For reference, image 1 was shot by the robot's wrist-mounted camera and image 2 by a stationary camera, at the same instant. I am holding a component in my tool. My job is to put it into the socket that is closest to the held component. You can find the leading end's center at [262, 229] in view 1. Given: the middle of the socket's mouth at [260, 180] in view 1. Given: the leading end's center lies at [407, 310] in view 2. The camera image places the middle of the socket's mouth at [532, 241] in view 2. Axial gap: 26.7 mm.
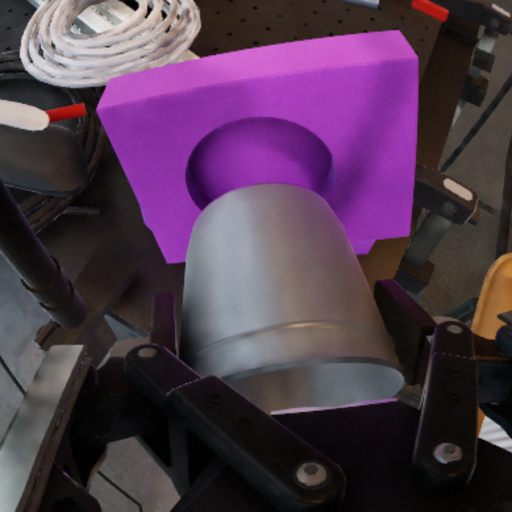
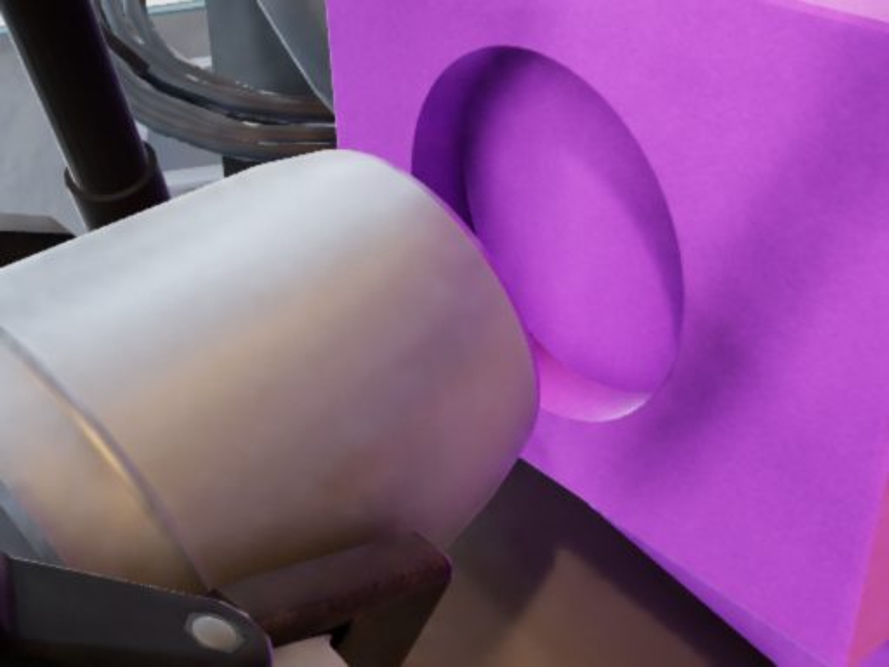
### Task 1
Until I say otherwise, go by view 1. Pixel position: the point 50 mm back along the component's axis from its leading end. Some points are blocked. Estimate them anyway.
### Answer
[282, 344]

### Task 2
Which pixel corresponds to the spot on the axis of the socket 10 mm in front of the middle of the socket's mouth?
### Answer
[261, 195]

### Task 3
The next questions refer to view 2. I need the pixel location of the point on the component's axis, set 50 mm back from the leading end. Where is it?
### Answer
[146, 492]

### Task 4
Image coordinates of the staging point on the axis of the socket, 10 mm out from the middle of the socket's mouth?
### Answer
[487, 260]

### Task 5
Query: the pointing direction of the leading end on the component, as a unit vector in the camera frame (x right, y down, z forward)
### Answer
[0.69, -0.50, 0.52]

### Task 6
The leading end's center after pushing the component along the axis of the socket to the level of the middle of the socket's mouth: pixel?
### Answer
[531, 256]

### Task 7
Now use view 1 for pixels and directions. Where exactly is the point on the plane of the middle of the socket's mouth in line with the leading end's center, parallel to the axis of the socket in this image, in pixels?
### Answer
[261, 185]

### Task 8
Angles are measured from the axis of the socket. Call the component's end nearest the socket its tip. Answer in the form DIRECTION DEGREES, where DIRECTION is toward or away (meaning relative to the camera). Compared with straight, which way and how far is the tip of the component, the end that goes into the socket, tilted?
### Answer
toward 6.9

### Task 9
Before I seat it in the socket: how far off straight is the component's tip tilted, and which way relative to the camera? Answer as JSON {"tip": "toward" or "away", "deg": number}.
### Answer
{"tip": "toward", "deg": 6.9}

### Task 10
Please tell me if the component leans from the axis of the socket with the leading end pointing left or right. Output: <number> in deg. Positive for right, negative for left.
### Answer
-6.9

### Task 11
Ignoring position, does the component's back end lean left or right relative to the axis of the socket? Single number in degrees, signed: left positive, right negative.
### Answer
-6.9

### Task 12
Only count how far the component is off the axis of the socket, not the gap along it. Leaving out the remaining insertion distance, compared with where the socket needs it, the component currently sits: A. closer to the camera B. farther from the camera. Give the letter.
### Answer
B

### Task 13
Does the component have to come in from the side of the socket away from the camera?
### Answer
Yes

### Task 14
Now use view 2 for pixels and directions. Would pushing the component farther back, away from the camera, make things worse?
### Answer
Yes
